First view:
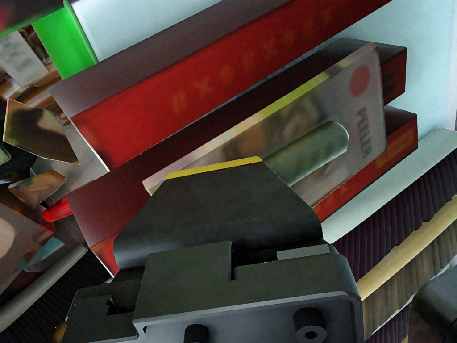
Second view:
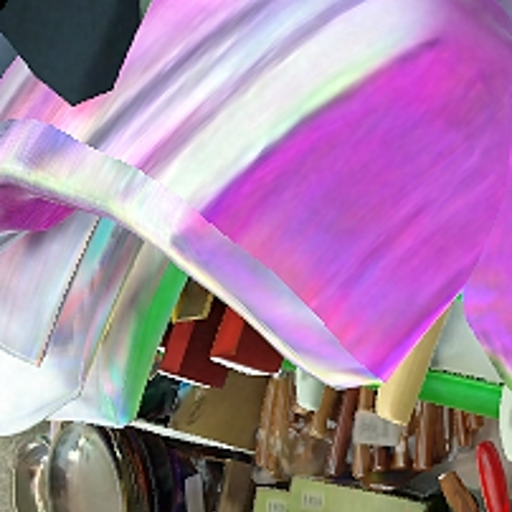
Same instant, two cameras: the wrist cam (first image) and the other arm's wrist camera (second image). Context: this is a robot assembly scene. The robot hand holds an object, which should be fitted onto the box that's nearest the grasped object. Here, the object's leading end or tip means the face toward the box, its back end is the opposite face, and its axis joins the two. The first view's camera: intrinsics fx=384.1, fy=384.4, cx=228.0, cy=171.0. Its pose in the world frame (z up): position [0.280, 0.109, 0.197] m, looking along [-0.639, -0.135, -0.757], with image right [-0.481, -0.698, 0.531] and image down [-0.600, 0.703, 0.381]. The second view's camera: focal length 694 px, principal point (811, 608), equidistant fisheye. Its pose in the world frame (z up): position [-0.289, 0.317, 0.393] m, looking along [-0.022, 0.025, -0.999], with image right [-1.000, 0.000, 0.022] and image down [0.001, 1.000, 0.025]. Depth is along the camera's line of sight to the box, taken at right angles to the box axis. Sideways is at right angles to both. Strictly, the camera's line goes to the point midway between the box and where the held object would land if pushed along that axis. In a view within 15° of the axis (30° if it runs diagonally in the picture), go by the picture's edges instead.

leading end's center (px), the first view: (285, 158)
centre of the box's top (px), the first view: (279, 154)
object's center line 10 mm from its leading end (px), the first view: (298, 165)
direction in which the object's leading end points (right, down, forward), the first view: [-0.52, -0.38, 0.77]
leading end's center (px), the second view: (207, 239)
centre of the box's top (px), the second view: (216, 241)
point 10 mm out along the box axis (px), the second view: (208, 236)
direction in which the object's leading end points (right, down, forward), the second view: [-0.01, -0.03, 1.00]
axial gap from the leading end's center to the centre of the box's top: 7.7 mm
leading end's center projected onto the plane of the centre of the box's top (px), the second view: (214, 243)
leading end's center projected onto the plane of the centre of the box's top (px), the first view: (276, 152)
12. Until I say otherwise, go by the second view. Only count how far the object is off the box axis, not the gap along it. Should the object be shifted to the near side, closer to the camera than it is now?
Yes
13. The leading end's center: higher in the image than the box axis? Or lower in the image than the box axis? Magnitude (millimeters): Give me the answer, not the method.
1.8 mm lower
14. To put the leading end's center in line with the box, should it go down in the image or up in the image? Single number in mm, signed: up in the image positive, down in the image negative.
1.8
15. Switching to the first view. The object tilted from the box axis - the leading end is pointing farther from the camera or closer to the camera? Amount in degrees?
1° farther
